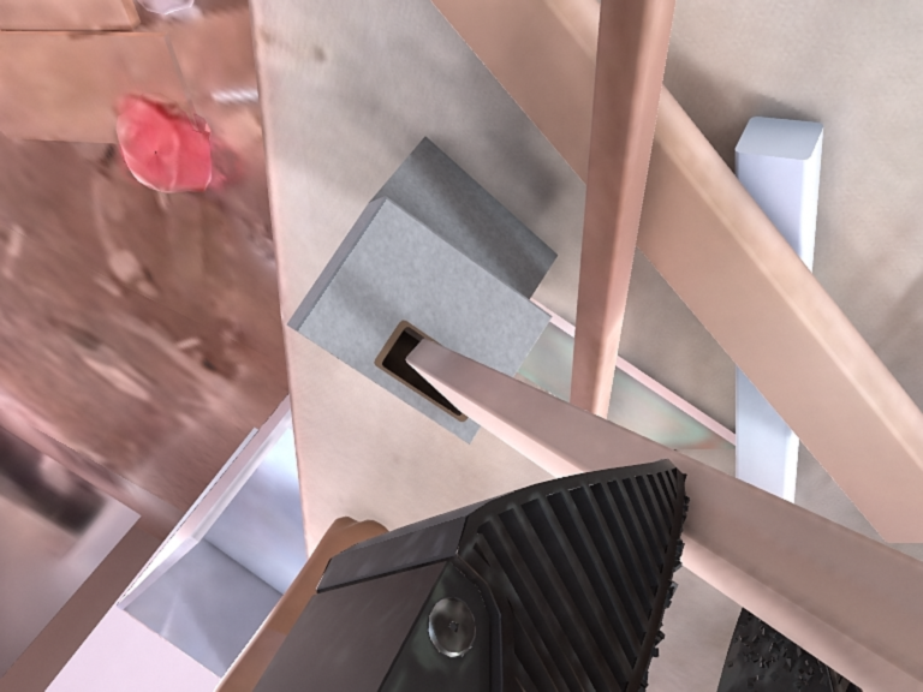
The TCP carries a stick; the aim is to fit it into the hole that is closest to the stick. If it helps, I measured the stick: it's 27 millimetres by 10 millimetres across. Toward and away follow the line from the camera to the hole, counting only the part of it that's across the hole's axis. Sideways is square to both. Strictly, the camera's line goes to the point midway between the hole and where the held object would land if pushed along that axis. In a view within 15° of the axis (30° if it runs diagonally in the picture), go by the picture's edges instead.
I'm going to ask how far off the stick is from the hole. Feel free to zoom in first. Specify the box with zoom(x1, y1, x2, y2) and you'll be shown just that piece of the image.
zoom(330, 310, 590, 570)
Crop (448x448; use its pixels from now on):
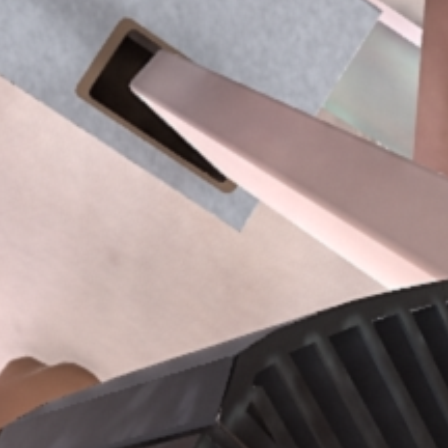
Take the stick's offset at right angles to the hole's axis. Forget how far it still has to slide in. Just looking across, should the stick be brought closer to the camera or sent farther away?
closer
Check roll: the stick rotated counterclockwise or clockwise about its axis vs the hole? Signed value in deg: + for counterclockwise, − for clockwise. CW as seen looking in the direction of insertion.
-9
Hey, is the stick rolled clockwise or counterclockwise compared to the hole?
clockwise
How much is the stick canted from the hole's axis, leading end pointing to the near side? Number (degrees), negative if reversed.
0
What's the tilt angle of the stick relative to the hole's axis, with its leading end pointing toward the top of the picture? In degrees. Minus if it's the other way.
2
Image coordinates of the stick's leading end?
(195, 113)
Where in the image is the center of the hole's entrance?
(177, 106)
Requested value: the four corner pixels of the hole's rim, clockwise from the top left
(131, 26), (266, 118), (223, 185), (86, 94)
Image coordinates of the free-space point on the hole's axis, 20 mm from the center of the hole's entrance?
(204, 118)
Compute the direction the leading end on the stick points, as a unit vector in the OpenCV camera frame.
[-0.25, -0.10, 0.96]
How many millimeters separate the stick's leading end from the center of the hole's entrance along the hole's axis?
Can't tell exactly when looking along the axis: probably 0 to 14 mm. A look from the side would help.
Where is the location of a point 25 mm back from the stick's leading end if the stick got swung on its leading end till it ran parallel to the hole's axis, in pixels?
(230, 128)
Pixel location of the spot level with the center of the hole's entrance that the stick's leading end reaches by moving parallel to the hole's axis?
(194, 112)
